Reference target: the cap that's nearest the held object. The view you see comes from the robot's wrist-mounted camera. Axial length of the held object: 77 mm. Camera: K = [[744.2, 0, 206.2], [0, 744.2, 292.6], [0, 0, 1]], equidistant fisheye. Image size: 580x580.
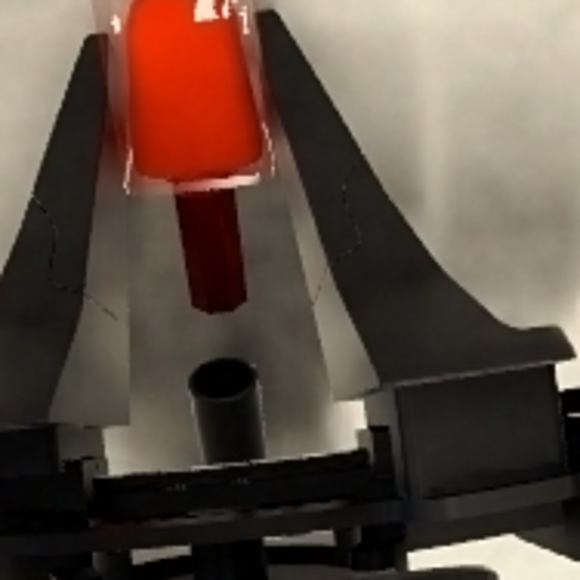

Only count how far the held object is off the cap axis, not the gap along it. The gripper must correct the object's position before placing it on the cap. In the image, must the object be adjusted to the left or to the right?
To the left
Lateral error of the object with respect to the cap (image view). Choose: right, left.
Right
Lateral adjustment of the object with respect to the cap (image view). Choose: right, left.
Left
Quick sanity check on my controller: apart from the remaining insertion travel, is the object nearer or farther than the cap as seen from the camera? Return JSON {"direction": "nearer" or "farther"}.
{"direction": "nearer"}
